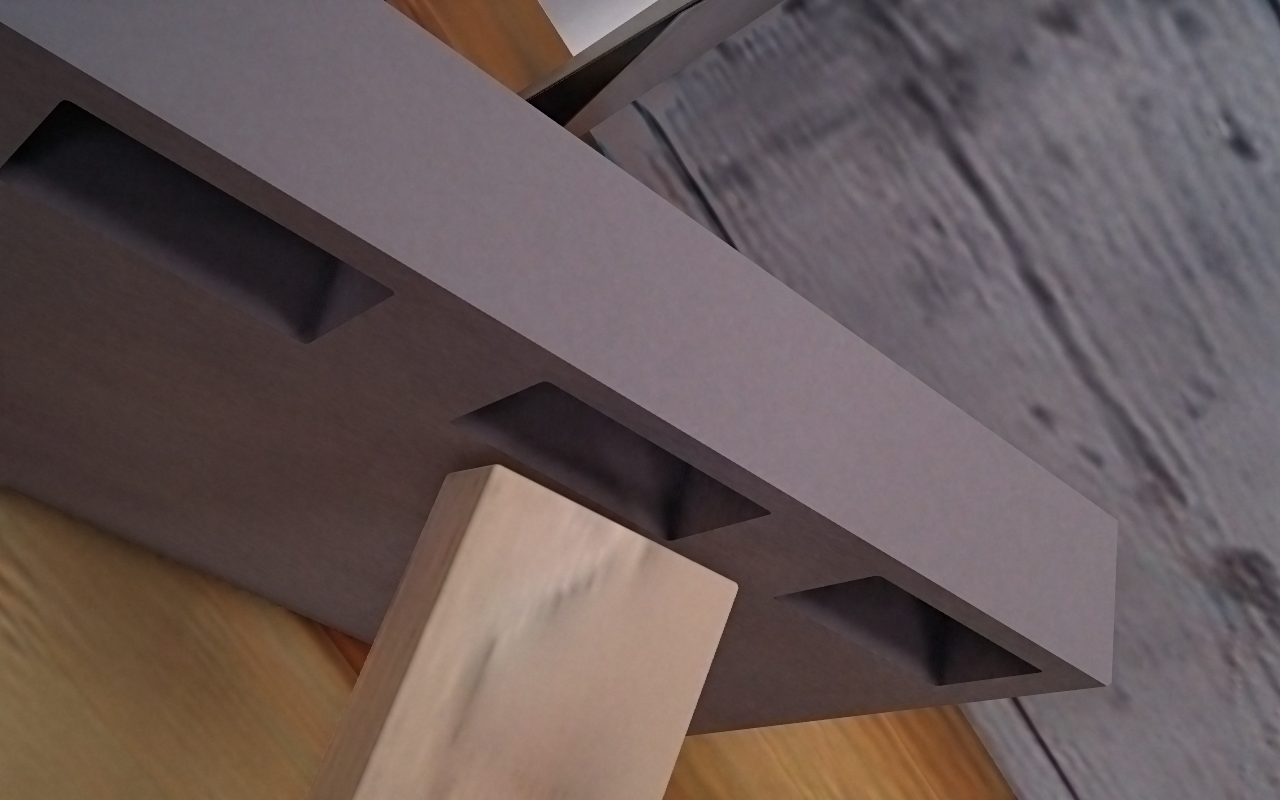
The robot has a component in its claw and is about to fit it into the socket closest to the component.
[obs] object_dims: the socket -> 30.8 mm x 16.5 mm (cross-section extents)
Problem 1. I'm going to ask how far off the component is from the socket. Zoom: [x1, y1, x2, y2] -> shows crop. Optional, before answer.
[400, 230, 970, 800]
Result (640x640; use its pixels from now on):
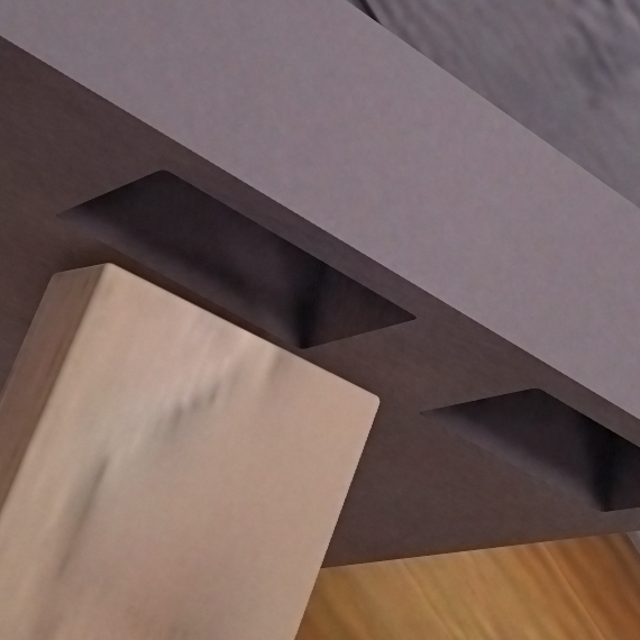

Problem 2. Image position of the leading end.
x=217, y=333

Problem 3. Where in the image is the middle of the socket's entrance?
x=239, y=267

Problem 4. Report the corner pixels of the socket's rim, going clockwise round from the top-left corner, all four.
x=53, y=215, x=163, y=168, x=419, y=318, x=301, y=349

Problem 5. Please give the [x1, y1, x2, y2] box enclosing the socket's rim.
[53, 168, 419, 349]

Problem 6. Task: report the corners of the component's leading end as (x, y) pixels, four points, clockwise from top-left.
x=52, y=270, x=108, y=258, x=384, y=396, x=309, y=396

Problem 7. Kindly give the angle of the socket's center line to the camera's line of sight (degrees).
65°

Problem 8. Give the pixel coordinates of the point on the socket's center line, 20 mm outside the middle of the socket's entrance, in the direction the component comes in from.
x=192, y=474

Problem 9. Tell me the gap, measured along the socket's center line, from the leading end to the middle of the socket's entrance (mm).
6.0 mm

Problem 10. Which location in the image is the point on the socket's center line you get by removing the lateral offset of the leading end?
x=225, y=326

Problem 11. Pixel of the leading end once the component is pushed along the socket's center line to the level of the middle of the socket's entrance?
x=230, y=274

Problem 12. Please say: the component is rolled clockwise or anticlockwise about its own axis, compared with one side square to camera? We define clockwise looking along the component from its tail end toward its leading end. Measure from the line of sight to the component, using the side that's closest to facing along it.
clockwise

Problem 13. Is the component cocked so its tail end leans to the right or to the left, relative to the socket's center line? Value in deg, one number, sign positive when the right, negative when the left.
-9

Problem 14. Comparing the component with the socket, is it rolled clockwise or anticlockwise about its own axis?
anticlockwise

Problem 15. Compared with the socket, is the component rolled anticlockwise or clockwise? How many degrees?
anticlockwise, 10°

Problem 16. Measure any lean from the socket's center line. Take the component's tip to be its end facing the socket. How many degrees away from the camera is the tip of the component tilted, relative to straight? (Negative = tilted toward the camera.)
-11°

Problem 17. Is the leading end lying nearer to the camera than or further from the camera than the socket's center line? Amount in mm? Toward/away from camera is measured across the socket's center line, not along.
further, 1.8 mm

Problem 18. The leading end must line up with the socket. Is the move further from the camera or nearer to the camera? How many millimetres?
nearer, 1.8 mm

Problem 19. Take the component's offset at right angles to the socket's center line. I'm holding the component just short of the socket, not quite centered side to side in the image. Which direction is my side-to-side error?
Leftward.

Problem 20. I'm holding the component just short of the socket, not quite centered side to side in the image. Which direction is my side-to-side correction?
Rightward.
